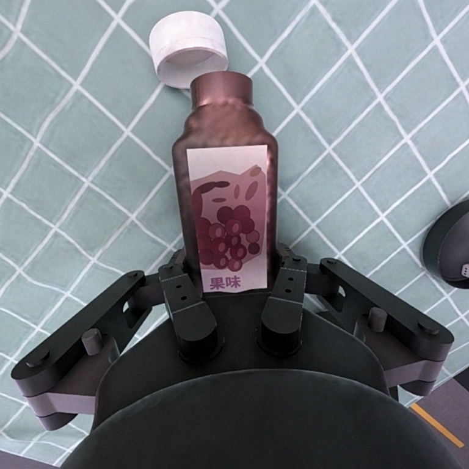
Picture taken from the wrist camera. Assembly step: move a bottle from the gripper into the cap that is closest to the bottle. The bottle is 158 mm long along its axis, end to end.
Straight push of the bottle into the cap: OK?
Not yet. Swing the bottle's tail end 7° right, pivoting on its leading end. Shift the bottle 14 mm left and 2 mm farther from the camera. Then guide it straight in.
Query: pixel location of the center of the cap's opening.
(193, 71)
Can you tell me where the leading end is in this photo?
(221, 87)
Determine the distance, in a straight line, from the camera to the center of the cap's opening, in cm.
14.4 cm
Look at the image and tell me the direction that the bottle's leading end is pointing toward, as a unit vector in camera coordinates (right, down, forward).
[-0.06, -0.96, -0.29]
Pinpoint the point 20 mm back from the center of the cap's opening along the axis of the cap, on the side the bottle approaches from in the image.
(201, 110)
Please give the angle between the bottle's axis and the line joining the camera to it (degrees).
69°
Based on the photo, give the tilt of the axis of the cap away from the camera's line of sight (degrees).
65°
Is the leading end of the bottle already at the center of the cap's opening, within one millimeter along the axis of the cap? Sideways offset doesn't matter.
no
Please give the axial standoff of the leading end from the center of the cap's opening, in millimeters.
11 mm
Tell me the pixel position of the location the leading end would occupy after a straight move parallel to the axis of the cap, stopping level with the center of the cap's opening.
(217, 64)
